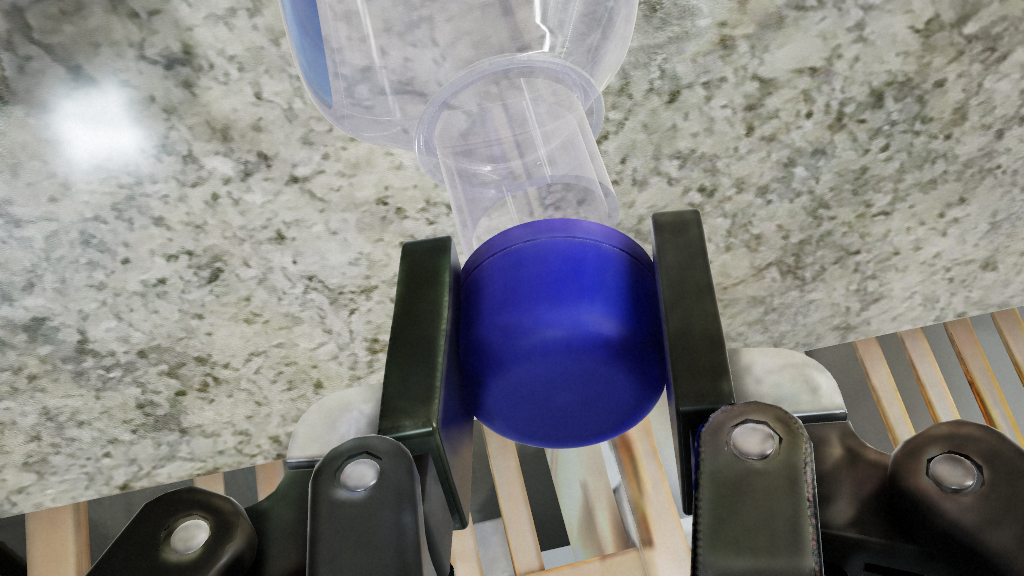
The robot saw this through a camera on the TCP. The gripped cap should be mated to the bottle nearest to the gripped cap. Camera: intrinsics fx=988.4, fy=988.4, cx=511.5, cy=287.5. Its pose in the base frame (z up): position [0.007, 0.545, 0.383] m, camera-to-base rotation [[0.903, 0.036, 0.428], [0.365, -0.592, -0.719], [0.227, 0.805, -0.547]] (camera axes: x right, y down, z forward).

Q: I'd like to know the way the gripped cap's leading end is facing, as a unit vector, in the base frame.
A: [0.27, -0.08, -0.96]

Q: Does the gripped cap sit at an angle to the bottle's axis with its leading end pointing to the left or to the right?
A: right

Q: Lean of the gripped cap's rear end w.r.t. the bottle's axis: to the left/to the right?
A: left

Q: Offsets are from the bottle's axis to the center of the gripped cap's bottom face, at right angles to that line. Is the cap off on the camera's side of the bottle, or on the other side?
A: the other side

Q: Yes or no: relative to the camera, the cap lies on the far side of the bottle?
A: Yes

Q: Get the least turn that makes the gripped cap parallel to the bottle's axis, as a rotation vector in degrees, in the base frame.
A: [5, 16, 0]

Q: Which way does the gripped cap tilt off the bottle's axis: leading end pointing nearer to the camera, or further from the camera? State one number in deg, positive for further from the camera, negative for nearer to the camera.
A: 13

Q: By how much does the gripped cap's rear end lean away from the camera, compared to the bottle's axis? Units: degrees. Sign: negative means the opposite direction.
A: -13
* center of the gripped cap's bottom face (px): (557, 292)
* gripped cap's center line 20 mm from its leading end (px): (563, 396)
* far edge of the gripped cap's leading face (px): (573, 356)
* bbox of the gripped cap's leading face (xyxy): [456, 216, 658, 357]
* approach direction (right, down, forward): [-0.23, -0.81, 0.55]
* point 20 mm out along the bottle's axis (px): (574, 337)
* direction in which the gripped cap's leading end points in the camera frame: [-0.01, -0.72, 0.70]

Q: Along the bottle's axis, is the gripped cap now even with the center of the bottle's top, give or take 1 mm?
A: no
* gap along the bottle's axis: 10 mm
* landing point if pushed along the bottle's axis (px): (541, 240)
